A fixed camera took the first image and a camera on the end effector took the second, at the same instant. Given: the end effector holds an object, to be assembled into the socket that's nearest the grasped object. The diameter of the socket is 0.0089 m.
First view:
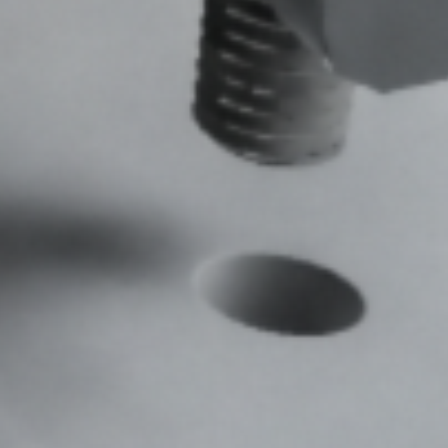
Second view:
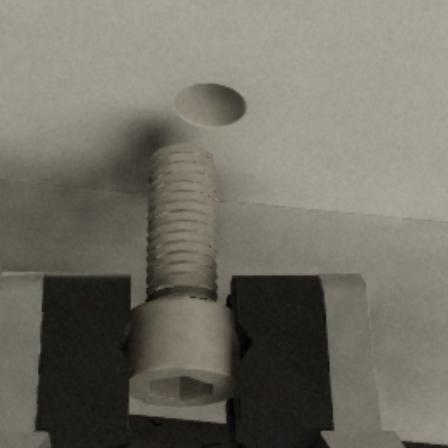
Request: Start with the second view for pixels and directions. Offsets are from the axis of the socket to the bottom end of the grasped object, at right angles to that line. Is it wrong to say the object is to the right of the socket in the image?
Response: Yes
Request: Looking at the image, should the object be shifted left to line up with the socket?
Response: No
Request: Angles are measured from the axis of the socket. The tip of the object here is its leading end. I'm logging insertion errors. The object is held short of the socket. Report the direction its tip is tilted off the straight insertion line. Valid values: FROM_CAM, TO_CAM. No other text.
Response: TO_CAM
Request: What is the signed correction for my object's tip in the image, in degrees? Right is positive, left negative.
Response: 4.3°
